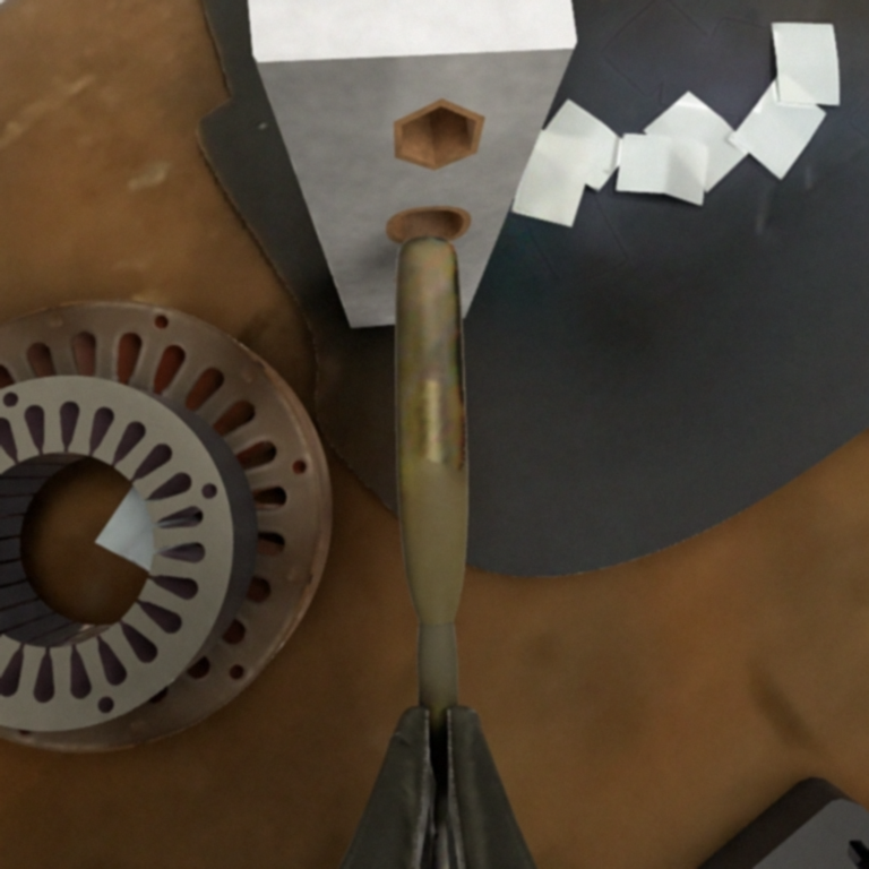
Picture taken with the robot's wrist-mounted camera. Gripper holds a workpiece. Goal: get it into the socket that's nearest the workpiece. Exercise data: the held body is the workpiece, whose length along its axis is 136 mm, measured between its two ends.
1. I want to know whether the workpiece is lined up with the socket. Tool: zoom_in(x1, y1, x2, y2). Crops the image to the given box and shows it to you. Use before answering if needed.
zoom_in(210, 140, 590, 520)
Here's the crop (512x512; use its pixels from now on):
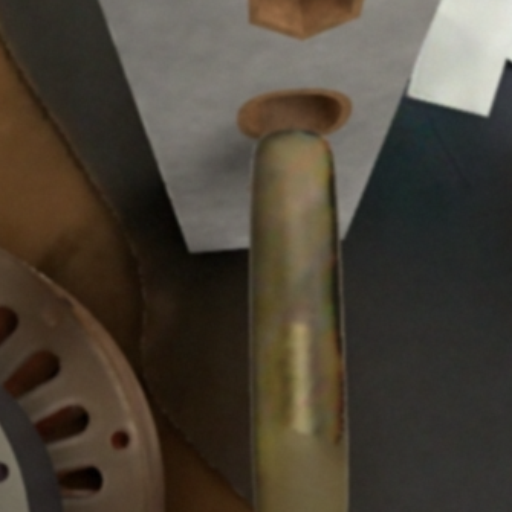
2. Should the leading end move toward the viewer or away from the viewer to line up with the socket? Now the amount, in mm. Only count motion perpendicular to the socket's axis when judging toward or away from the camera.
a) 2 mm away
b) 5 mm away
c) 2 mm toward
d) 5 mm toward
a
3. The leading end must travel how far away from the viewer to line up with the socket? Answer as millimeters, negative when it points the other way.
2
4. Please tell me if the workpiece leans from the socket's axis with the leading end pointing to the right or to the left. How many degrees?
right, 5 degrees
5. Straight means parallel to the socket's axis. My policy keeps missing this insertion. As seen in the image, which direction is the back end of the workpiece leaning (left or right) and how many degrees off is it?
Left, 5 degrees
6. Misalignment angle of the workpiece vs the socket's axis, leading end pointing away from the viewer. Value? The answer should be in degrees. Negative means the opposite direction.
-3
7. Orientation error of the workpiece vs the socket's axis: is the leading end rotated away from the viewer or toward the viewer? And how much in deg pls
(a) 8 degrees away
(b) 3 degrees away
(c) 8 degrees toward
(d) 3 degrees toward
d
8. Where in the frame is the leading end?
(292, 138)
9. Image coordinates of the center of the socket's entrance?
(294, 116)
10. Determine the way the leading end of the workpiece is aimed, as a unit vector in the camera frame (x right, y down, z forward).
[-0.02, -1.00, 0.02]
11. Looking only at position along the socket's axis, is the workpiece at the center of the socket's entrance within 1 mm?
no
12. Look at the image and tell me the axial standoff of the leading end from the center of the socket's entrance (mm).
4 mm
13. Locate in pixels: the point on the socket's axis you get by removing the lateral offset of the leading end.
(297, 143)
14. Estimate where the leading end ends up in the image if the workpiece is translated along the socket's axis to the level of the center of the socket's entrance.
(289, 111)
